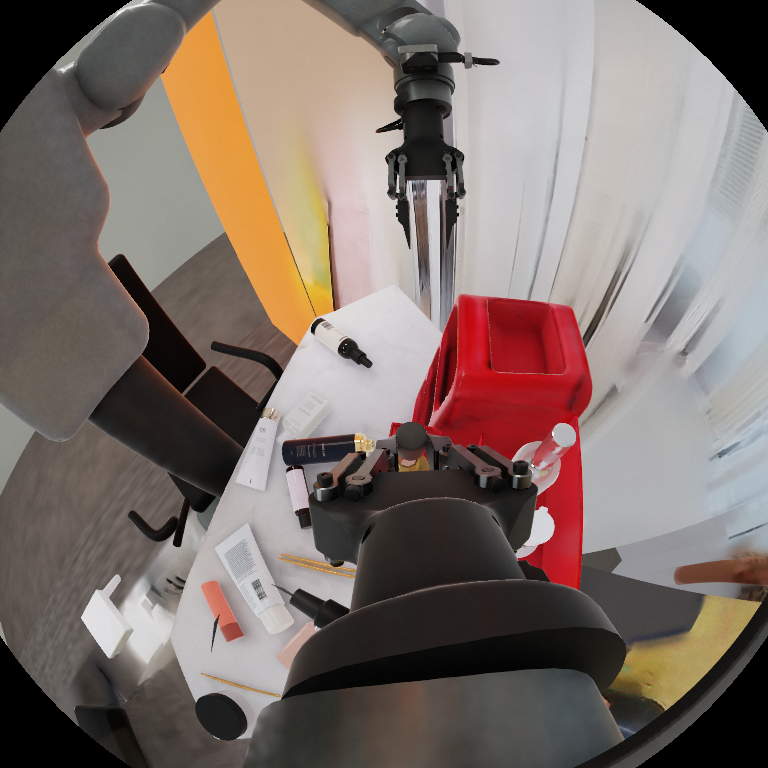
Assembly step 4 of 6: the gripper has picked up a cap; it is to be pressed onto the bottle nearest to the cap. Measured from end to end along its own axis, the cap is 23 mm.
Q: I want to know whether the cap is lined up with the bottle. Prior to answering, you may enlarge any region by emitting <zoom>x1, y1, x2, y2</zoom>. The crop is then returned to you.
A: <zoom>380, 390, 480, 490</zoom>
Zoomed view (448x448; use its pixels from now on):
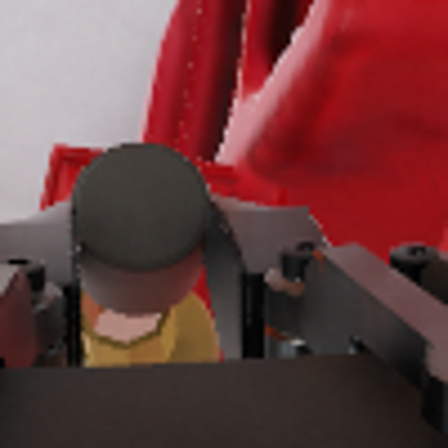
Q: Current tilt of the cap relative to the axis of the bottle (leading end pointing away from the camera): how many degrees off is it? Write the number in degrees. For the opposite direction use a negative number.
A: 1.5
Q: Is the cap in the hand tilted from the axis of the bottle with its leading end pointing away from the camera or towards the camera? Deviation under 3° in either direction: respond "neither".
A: neither
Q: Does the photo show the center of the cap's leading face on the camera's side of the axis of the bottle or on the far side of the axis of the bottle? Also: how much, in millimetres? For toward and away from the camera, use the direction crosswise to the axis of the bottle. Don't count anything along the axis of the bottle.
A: far side, 3.9 mm
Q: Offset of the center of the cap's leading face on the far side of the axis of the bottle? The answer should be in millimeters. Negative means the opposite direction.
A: 3.9
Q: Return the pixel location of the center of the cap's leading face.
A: (137, 257)
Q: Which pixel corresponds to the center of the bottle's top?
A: (122, 303)
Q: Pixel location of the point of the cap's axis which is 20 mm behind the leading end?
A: (140, 211)
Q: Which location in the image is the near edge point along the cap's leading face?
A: (146, 318)
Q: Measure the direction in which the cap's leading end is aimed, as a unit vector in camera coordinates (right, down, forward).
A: [0.05, 0.53, 0.84]
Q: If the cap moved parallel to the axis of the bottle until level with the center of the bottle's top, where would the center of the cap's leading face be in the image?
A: (140, 279)
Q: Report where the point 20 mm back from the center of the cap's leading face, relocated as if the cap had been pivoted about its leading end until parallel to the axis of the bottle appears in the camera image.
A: (131, 209)
